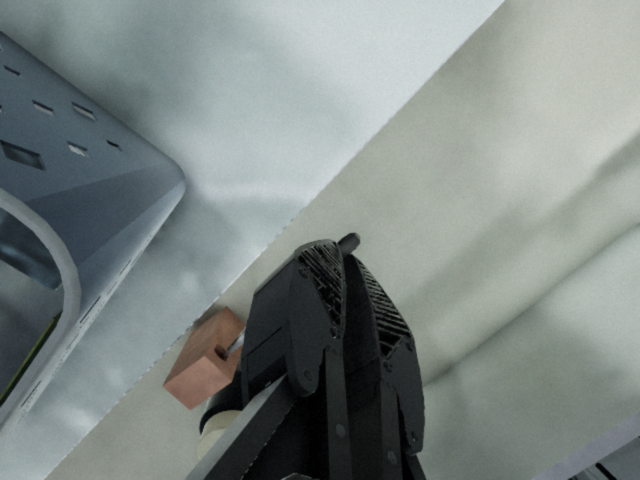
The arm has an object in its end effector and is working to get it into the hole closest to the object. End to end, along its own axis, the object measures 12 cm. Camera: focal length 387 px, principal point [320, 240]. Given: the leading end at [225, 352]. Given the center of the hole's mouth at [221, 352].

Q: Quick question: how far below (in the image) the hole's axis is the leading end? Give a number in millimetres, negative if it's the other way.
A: +1.7
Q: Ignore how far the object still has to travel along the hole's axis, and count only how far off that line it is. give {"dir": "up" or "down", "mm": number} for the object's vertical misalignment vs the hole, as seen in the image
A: {"dir": "down", "mm": 1.7}
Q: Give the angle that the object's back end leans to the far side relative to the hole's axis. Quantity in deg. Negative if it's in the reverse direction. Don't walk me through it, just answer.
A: -14
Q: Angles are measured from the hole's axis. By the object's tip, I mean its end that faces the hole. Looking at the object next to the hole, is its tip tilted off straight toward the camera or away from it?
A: Its tip is tilted off away from the camera.
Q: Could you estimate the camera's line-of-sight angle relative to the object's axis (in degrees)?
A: 44
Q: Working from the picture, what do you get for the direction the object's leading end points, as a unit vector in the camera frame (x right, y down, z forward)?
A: [-0.66, 0.61, 0.44]
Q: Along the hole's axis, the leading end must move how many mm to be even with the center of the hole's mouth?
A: 2.5 mm
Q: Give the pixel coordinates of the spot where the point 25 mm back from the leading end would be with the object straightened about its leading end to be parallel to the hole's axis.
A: [255, 332]
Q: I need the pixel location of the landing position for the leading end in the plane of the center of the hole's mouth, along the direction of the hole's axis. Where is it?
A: [222, 354]
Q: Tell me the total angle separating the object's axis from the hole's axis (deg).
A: 15
